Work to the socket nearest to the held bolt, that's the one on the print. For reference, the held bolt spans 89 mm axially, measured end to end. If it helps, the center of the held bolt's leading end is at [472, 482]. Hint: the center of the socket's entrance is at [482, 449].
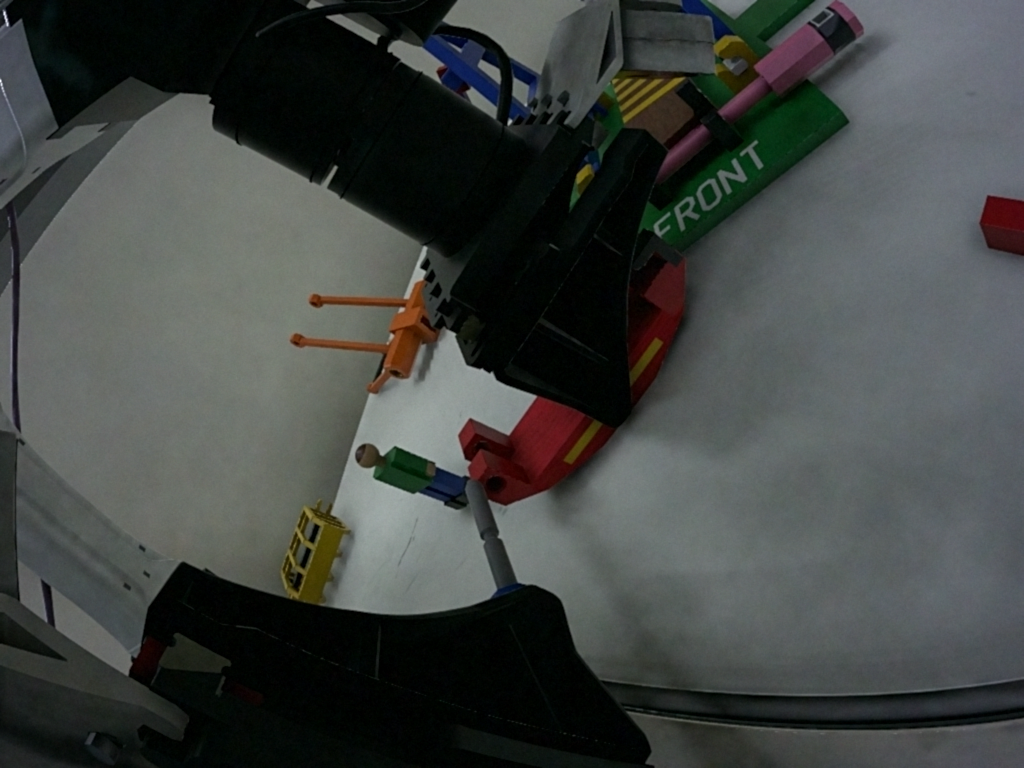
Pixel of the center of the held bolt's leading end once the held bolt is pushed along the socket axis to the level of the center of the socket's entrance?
[460, 446]

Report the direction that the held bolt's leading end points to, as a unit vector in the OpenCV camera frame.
[-0.26, -0.45, 0.86]

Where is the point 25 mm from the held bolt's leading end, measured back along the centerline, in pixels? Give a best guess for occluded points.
[484, 519]

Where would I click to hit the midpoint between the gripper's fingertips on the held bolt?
[495, 605]

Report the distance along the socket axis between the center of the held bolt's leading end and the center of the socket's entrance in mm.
29.4 mm

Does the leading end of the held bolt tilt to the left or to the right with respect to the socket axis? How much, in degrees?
0 degrees

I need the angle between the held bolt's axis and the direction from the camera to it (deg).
39

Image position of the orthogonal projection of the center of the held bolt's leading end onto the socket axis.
[496, 485]

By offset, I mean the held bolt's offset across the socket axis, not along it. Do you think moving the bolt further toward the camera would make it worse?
Yes

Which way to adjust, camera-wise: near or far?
Far.
